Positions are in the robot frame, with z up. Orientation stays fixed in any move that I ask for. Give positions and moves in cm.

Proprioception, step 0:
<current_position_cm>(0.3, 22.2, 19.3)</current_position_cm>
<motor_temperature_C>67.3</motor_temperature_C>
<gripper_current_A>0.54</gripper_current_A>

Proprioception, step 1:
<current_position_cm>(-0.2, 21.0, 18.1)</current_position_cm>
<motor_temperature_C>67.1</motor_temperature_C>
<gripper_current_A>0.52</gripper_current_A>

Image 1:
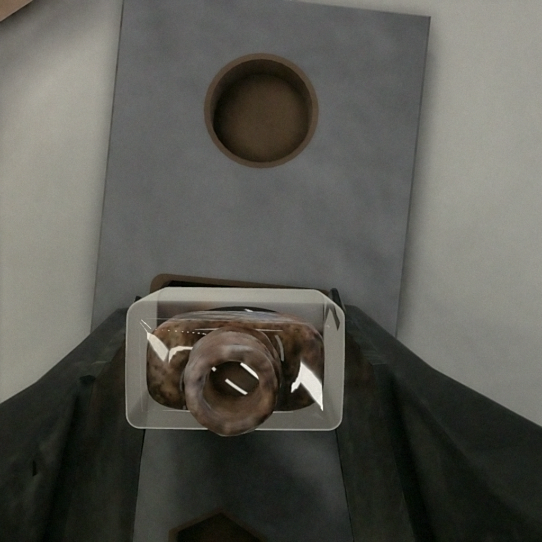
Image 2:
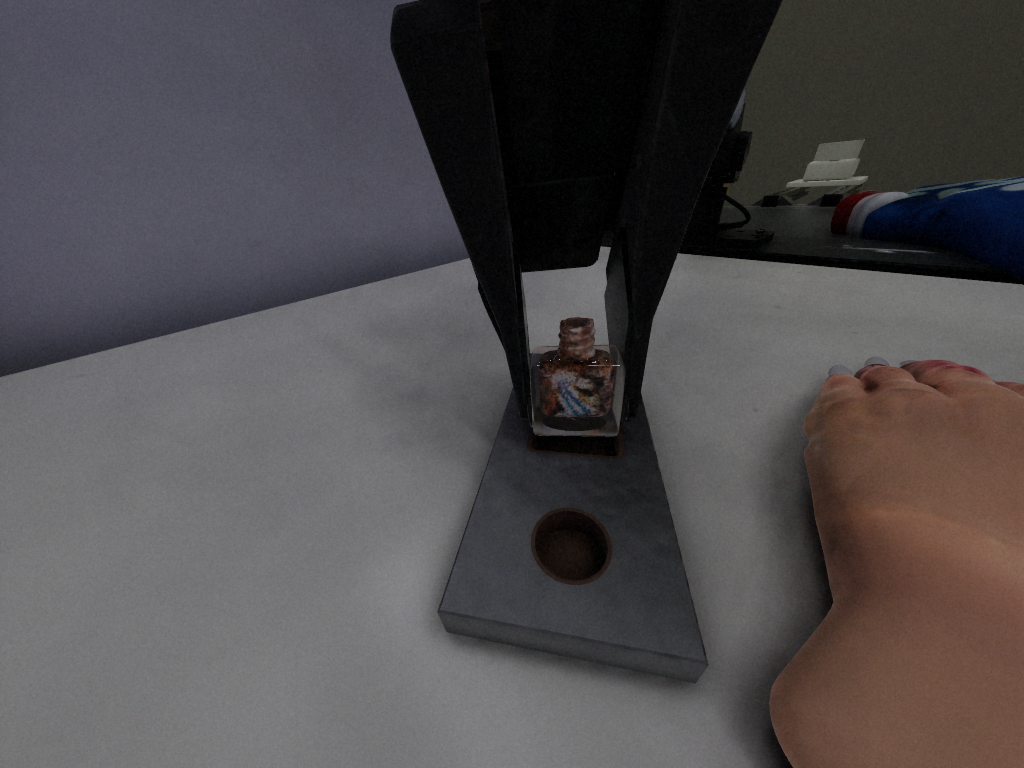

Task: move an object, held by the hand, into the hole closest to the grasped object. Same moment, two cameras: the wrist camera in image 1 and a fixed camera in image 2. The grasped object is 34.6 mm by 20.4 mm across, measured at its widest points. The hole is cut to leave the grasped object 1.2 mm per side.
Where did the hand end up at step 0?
(0.3, 22.2, 19.3)
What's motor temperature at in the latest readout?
67.1 C
